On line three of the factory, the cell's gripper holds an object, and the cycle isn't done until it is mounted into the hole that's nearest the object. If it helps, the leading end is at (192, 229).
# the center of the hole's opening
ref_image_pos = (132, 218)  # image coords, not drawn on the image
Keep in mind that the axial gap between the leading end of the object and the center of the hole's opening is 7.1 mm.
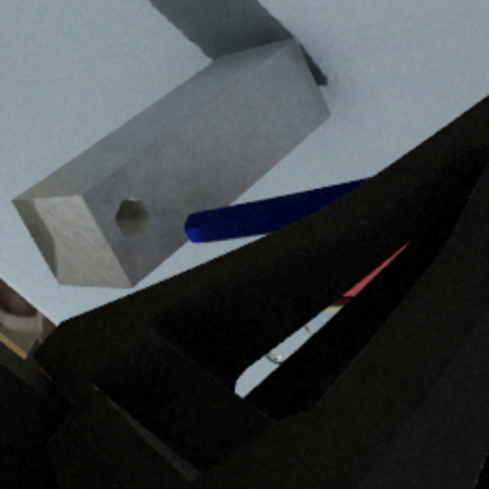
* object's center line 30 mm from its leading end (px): (304, 210)
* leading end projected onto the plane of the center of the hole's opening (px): (169, 230)
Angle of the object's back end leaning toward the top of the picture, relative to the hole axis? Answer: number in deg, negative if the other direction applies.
+4
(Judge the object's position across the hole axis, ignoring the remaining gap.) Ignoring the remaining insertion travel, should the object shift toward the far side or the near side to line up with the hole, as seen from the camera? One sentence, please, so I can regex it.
It should shift toward the near side.
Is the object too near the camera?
No
